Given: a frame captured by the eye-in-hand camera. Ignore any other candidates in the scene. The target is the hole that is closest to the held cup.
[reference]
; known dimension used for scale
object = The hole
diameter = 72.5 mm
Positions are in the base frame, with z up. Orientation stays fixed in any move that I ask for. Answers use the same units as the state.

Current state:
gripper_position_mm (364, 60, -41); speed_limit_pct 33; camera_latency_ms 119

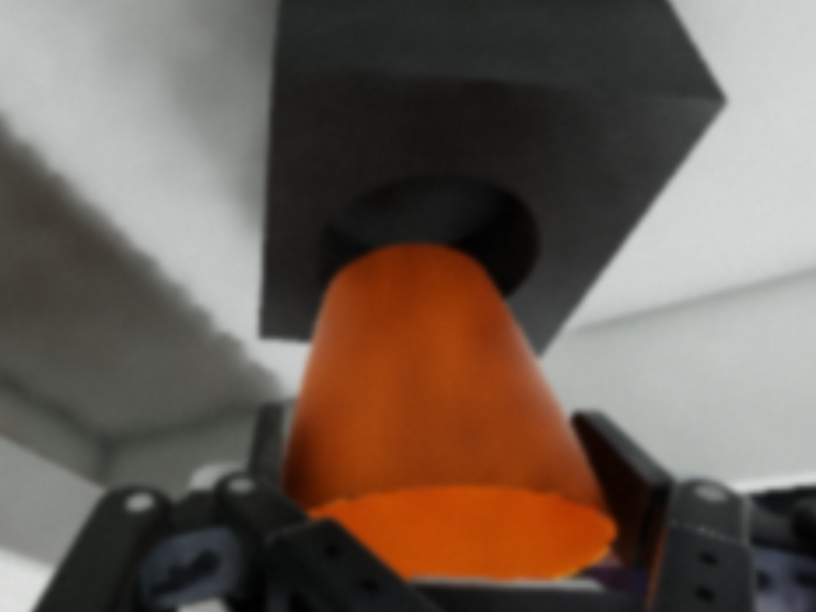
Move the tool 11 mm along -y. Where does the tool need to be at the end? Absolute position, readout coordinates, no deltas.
(364, 49, -41)
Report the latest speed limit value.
33%
